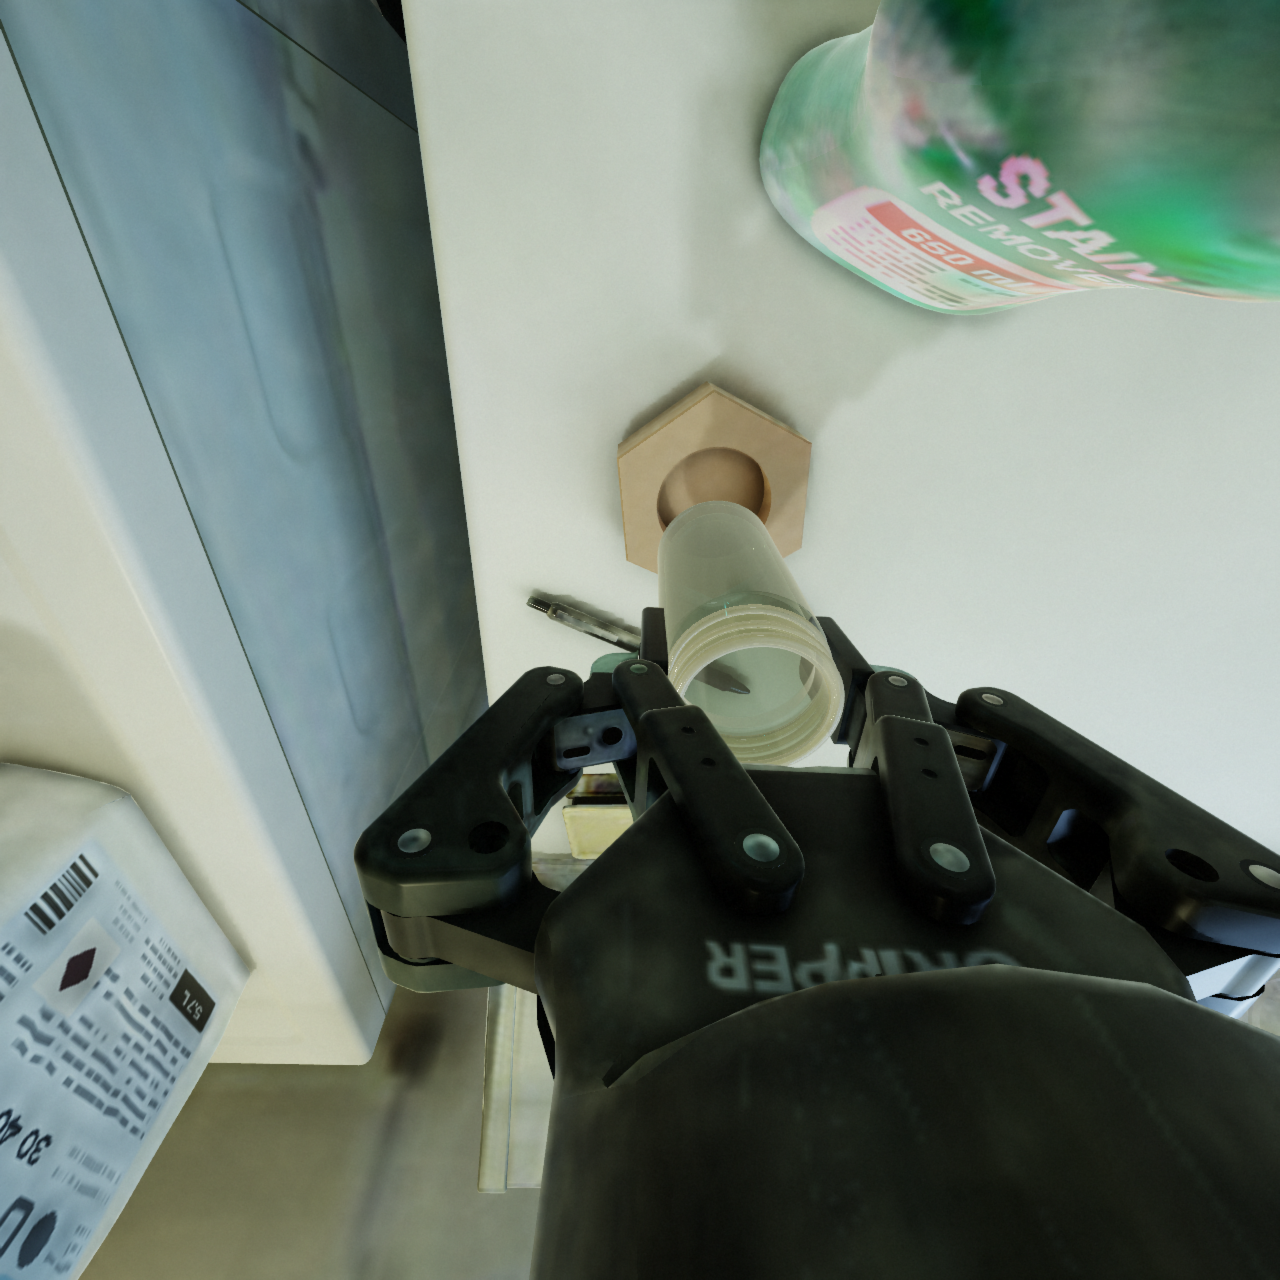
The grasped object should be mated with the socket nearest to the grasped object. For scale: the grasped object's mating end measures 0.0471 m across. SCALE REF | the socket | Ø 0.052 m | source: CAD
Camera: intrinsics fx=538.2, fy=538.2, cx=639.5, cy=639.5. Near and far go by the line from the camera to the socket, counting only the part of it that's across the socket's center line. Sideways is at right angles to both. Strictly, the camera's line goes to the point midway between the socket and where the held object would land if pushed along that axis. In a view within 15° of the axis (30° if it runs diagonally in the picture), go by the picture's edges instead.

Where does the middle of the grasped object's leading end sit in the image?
(713, 554)

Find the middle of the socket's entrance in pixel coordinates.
(713, 505)

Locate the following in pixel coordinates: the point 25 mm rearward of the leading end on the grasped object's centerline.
(720, 578)

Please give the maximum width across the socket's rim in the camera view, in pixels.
117

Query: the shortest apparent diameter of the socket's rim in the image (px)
108

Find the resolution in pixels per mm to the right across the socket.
2.2

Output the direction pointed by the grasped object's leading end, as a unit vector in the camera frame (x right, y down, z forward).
[0.02, -0.50, 0.86]

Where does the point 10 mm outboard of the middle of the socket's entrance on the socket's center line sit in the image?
(716, 513)

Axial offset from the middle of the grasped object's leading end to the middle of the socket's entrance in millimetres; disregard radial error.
29.3 mm

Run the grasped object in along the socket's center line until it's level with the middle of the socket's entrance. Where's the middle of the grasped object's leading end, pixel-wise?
(705, 528)

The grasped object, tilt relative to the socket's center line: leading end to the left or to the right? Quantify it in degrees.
1° right

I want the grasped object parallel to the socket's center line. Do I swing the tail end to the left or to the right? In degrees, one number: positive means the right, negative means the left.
1

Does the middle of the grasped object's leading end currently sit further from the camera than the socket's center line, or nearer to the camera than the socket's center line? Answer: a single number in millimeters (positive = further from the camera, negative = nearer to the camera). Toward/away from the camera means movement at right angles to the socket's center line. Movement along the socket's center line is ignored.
8.9

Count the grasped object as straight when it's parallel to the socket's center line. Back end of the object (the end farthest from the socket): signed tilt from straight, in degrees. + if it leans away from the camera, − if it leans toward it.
-3°

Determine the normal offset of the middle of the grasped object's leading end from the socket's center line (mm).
11.2
